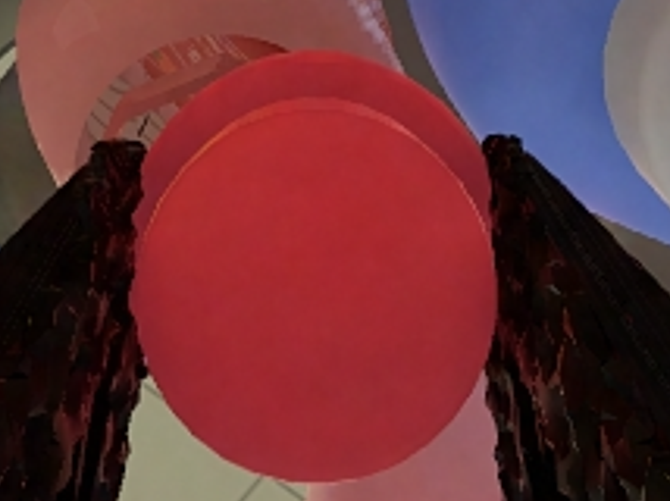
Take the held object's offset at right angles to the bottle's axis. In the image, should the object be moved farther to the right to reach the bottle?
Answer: No

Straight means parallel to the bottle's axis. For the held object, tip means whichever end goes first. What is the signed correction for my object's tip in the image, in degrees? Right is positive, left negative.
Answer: -2°

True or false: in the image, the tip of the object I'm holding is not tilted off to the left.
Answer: True

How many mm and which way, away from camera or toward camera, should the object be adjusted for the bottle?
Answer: 1 mm away from the camera.

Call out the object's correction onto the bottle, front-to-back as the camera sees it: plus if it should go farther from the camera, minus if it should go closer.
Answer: +1 mm

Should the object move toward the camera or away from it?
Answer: away

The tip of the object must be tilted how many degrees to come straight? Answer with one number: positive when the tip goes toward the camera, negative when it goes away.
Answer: +14°
